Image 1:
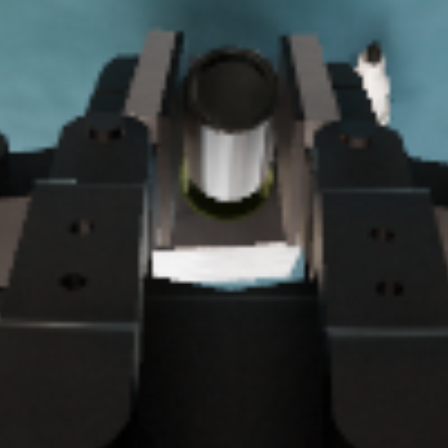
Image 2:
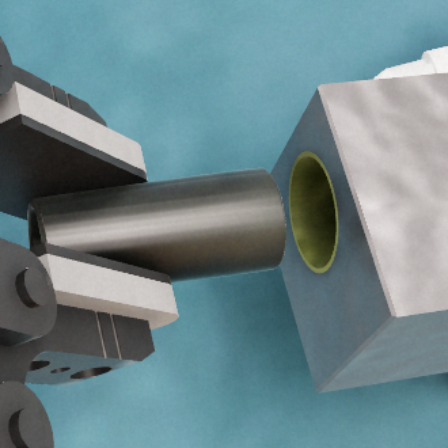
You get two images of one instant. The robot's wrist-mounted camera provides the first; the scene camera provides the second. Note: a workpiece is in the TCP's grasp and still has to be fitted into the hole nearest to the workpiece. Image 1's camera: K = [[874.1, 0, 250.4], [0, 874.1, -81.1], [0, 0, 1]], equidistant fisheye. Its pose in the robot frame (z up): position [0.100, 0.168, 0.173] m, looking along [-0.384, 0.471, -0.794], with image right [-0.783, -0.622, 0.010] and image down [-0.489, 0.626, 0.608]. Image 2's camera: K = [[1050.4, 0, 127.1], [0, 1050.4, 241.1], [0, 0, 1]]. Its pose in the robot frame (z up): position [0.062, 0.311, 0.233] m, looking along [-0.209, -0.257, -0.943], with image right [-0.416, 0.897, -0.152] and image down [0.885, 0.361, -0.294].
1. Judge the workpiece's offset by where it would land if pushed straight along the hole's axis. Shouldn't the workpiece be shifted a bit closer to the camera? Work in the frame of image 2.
Yes
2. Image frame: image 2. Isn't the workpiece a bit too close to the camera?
No
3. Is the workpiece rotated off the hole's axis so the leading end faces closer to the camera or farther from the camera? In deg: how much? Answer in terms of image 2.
Farther, 1°
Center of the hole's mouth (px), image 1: [226, 175]
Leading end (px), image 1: [228, 160]
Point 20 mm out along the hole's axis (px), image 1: [228, 145]
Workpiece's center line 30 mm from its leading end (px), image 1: [230, 108]
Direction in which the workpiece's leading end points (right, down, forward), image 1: [-0.04, 0.55, 0.83]
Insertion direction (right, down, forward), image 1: [-0.05, 0.56, 0.83]
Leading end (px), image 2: [266, 218]
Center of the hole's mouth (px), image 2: [312, 212]
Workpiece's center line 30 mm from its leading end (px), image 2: [93, 241]
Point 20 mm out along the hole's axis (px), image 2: [199, 226]
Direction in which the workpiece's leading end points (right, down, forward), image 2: [0.97, -0.13, 0.23]
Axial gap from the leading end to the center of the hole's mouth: 8 mm
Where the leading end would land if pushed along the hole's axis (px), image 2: [310, 213]
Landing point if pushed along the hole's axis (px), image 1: [227, 171]
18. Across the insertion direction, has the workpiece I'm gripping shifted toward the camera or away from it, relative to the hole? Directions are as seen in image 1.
It has shifted away from the camera.
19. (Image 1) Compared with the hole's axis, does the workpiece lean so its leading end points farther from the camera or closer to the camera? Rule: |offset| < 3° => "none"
none
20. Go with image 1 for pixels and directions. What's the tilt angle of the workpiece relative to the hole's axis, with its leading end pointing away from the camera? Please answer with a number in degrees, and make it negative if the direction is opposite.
+1
